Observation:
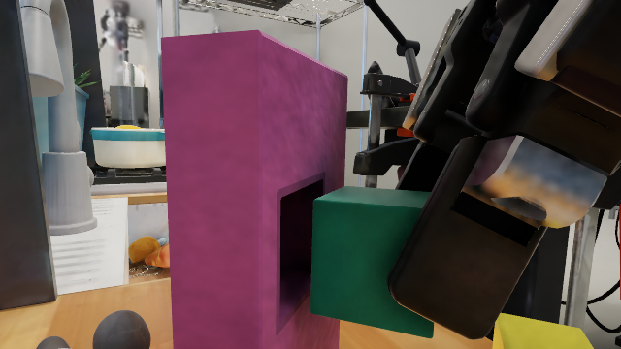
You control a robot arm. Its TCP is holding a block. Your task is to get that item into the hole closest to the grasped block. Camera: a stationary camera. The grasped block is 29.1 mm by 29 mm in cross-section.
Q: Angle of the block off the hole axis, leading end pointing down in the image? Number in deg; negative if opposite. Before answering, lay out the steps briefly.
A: Leading end at [329, 242]
10 mm back along its center line: [364, 246]
If it were straight, that would be at [364, 247]
The difference has a component of 0.3 px up in the image
At about 3.72 px/mm, that's 0.3 / 3.72 = 0.1 mm
Its back end leans asin(0.1 / 10) = 1° that way, so its leading end points down in the image
Final answer: 1
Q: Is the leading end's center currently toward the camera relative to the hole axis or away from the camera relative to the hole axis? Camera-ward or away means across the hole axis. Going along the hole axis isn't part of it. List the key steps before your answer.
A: Leading end at [329, 242], hole at [304, 242]
Gap along the axis ≈ 4.8 mm
Pushed straight in, it lands at [313, 239]
Its miss has a component of 8.5 px away from the camera
Scale that way ≈ 1.17 px/mm
Offset = 8.5 / 1.17 = 7.3 mm
Final answer: away
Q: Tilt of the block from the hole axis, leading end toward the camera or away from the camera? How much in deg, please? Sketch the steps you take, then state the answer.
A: Leading end at [329, 242]
10 mm back along its center line: [364, 246]
If it were straight, that would be at [364, 247]
The difference has a component of 0.1 px toward the camera
At about 0.66 px/mm, that's 0.1 / 0.66 = 0.2 mm
Its back end leans asin(0.2 / 10) = 1° that way, so its leading end points away from the camera
Final answer: away, 1°
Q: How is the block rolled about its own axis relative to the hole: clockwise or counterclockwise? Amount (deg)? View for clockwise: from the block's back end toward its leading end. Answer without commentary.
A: clockwise, 3°
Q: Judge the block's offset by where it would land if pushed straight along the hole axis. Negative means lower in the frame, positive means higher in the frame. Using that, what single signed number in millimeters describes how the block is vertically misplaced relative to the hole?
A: +1.0 mm
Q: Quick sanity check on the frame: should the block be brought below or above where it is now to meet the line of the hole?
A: Below
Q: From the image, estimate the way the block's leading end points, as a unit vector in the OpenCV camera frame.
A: [-0.93, -0.06, 0.35]
